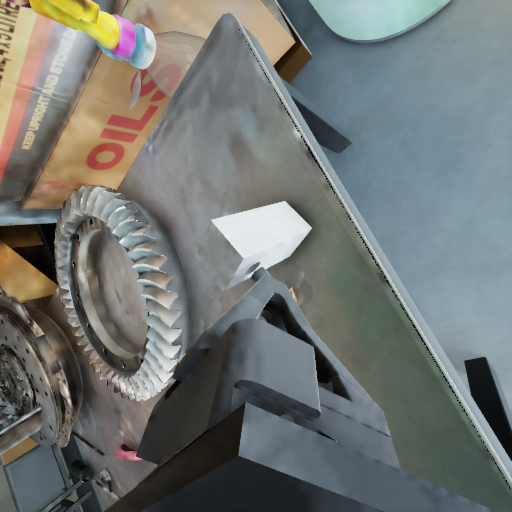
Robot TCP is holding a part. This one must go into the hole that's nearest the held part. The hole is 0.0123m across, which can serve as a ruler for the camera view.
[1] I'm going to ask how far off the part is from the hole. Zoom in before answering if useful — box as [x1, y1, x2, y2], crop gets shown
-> [200, 220, 300, 320]
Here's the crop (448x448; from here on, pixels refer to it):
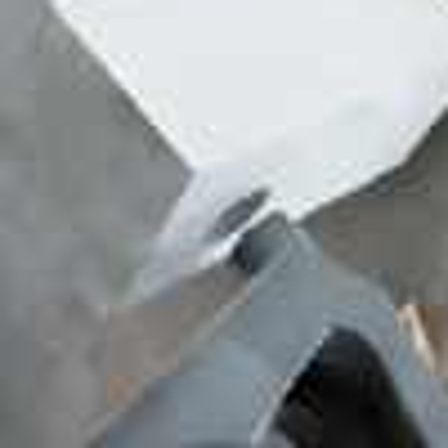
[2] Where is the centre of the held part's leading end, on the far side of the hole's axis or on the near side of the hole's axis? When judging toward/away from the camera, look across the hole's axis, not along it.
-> near side
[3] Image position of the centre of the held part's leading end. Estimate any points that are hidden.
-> (254, 234)
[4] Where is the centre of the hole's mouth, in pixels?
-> (236, 217)
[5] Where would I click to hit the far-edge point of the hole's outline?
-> (244, 225)
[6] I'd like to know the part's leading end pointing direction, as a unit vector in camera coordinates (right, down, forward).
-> [-0.64, -0.71, 0.30]
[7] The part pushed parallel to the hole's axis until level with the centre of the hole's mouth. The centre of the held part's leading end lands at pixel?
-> (226, 200)
